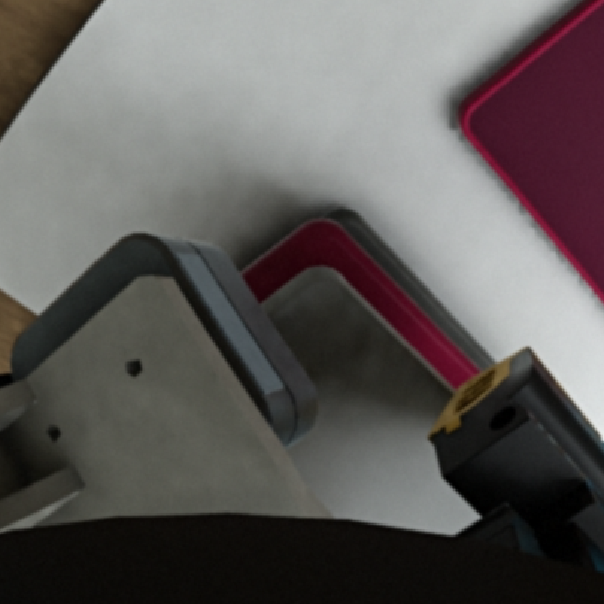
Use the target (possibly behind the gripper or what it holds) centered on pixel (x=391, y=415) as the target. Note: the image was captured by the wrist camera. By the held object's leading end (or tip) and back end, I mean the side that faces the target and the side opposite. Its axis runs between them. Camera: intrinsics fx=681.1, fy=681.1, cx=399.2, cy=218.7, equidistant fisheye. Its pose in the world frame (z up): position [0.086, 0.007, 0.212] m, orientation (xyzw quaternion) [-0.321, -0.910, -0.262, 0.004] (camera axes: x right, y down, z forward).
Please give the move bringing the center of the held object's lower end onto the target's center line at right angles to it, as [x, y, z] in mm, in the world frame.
[1.3, 18.5, 0.0]

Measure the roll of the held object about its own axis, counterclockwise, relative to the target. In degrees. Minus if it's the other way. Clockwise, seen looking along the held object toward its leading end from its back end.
-1

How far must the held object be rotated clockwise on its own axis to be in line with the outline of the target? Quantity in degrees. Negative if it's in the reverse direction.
-1

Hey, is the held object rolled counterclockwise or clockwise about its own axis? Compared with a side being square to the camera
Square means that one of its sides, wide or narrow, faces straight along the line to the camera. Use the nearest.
Counterclockwise

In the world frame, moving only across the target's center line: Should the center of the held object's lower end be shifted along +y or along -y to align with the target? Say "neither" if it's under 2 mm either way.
+y

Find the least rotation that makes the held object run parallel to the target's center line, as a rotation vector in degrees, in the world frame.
[2, 5, 0]

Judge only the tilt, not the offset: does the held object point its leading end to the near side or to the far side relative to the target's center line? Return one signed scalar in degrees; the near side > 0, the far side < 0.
0

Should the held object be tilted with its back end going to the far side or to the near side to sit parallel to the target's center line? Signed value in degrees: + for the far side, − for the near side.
0

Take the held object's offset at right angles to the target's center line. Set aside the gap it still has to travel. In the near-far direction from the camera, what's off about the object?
It's too near the camera.

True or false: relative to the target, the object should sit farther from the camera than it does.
True

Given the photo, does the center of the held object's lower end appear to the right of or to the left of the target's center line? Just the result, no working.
Left

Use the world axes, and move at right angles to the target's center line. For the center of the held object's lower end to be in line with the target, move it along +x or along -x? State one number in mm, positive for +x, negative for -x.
1.3

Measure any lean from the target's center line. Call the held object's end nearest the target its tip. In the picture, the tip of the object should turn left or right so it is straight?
right
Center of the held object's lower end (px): (378, 461)
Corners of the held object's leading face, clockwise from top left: (128, 404), (321, 253), (559, 488), (414, 581)
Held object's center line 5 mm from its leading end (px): (382, 473)
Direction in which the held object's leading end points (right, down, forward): [-0.26, -0.45, 0.85]
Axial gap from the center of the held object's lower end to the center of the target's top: 34.8 mm
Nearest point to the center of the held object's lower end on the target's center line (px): (409, 488)
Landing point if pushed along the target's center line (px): (363, 386)
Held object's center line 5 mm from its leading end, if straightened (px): (381, 473)
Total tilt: 5 degrees
